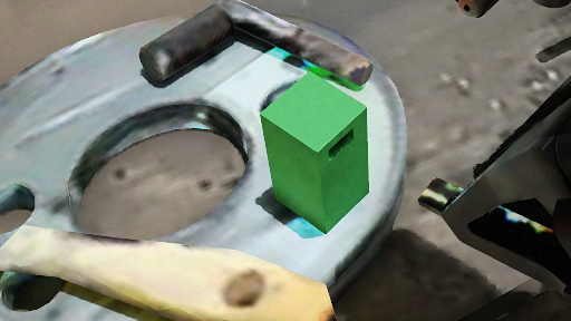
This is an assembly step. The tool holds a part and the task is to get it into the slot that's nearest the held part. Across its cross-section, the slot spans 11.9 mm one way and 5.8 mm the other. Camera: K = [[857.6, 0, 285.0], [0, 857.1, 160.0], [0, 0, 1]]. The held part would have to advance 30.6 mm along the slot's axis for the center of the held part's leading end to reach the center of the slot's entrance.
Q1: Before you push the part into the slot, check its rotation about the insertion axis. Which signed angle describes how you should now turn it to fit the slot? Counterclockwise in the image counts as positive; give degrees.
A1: -8°

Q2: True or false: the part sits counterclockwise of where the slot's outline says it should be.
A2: True.

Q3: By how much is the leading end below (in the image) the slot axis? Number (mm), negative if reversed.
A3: -2.5

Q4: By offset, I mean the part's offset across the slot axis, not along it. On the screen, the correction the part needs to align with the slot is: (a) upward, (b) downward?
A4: (b) downward

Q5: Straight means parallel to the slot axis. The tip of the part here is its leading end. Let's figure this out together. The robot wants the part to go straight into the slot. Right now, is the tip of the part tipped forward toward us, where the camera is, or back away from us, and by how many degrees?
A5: Back away from us, 7 degrees.

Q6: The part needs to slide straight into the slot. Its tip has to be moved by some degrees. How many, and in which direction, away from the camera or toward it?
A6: 7 degrees, toward the camera.

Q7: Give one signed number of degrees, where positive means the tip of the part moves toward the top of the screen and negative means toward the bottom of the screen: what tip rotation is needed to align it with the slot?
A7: 6

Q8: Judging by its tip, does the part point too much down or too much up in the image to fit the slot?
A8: down

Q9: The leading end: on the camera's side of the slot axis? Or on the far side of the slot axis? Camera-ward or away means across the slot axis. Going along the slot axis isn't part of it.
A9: Far side

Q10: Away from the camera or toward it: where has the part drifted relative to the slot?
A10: Away from it
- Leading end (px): (427, 190)
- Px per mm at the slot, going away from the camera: 1.4
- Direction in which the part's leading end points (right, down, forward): [-0.72, -0.37, 0.58]
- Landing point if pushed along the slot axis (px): (350, 141)
